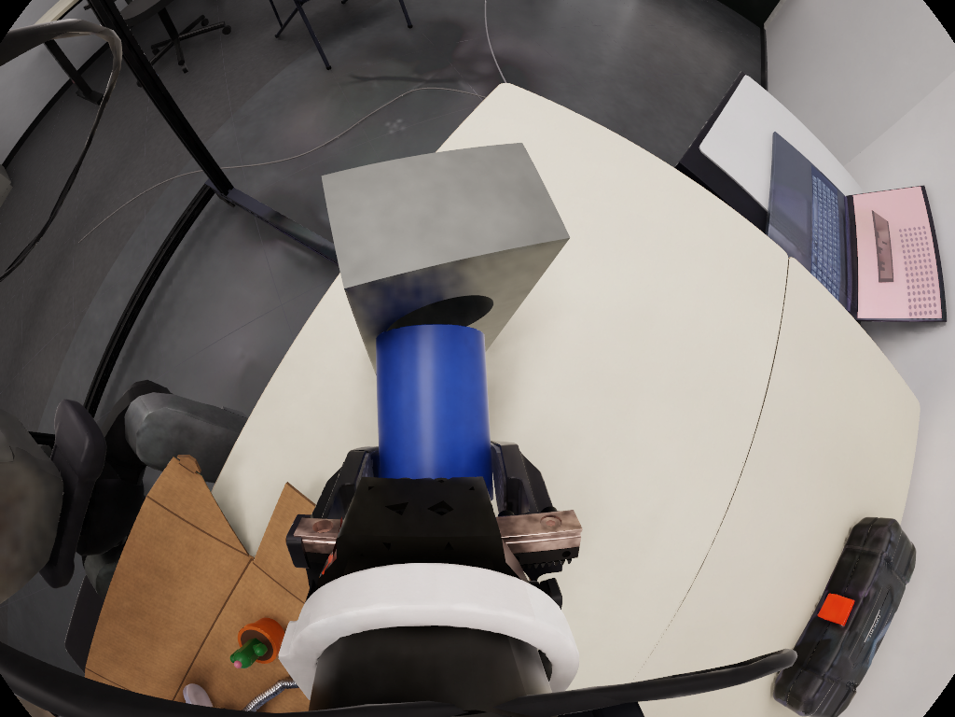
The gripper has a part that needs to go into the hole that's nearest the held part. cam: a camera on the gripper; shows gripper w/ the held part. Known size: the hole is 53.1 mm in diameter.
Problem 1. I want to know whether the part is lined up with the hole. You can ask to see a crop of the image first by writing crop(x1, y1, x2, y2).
crop(280, 260, 580, 560)
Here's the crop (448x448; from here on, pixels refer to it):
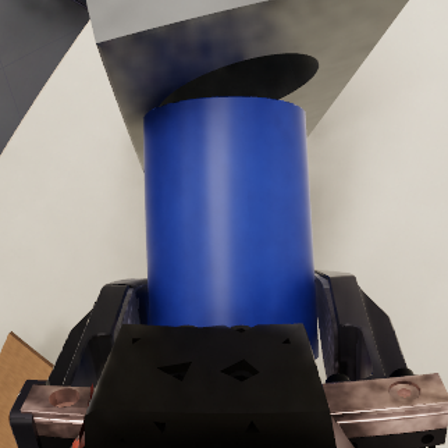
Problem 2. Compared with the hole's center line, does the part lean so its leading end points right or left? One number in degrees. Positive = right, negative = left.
15
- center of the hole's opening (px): [239, 91]
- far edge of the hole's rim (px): [244, 113]
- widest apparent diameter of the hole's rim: 170 px
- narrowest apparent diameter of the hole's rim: 51 px
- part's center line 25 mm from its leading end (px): [227, 198]
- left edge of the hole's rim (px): [159, 118]
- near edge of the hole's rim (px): [231, 63]
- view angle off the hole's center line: 73°
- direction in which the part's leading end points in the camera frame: [-0.06, -0.98, 0.17]
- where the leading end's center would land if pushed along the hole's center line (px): [218, 97]
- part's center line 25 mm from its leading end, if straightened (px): [248, 193]
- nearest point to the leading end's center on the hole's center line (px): [245, 111]
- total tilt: 15°
